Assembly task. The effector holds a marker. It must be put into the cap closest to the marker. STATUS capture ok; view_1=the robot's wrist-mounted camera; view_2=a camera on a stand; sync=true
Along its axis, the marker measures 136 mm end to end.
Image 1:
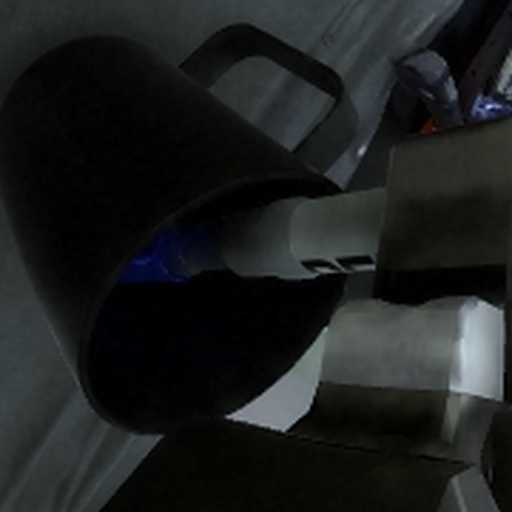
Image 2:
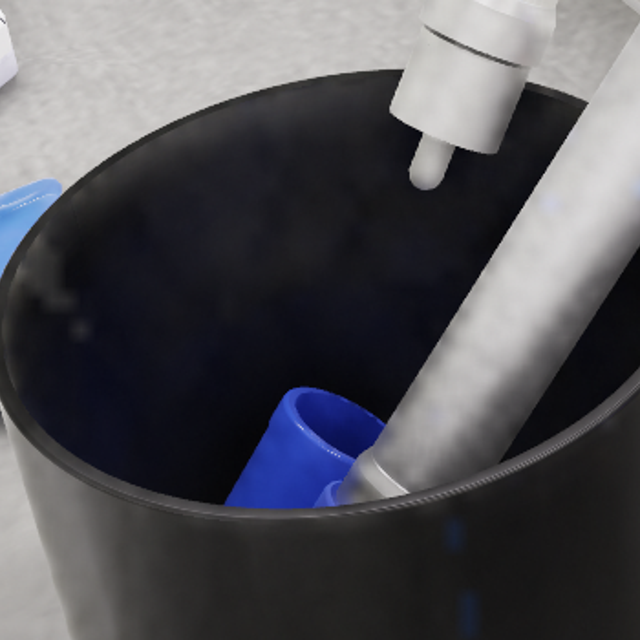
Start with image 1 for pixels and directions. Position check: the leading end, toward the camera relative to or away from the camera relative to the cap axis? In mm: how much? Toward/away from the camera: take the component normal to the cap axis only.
6 mm toward
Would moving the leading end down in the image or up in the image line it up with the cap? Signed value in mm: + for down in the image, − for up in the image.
-5
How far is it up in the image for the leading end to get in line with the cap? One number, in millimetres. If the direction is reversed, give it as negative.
5
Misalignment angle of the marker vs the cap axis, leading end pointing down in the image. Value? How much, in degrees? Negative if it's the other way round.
0.8
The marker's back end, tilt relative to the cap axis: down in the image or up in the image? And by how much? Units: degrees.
0.8 deg up
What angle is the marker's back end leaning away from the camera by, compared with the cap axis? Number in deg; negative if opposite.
-11.4
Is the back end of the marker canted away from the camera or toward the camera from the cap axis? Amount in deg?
11.4 deg toward
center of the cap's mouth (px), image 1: (138, 229)
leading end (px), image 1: (221, 245)
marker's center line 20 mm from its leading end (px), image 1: (290, 239)
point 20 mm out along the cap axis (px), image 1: (195, 224)
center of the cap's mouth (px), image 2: (348, 429)
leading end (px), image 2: (419, 188)
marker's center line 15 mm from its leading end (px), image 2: (467, 71)
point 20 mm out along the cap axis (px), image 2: (428, 298)
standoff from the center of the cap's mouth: 31 mm
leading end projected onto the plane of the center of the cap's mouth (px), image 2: (294, 399)
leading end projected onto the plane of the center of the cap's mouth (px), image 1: (124, 250)
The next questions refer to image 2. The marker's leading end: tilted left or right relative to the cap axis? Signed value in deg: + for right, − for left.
8.8
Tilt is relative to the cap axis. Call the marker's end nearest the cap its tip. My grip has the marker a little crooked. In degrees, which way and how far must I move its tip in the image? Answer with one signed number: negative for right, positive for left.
8.8°
